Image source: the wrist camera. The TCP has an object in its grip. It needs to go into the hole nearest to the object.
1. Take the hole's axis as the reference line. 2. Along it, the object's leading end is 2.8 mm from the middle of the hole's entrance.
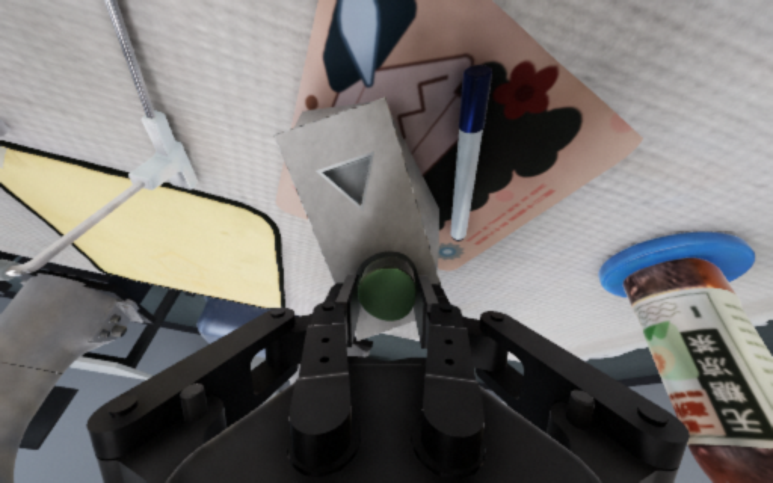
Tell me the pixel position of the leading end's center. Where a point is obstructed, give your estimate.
[388, 280]

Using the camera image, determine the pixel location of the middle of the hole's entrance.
[387, 281]

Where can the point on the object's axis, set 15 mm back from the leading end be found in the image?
[388, 292]

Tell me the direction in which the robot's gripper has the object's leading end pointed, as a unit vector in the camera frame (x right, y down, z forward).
[0.01, -0.26, 0.96]

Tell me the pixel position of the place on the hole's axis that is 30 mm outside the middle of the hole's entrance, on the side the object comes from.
[392, 305]

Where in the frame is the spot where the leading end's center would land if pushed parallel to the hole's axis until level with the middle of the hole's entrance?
[388, 278]

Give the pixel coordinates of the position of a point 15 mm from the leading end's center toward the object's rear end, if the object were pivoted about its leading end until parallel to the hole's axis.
[391, 291]

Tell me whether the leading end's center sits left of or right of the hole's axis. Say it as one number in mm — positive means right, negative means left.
0.8

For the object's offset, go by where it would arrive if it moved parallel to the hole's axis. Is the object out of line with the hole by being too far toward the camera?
Yes

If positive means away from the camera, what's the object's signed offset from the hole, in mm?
-1.6 mm

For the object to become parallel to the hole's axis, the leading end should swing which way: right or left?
left

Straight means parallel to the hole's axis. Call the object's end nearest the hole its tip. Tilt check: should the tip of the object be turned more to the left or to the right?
left
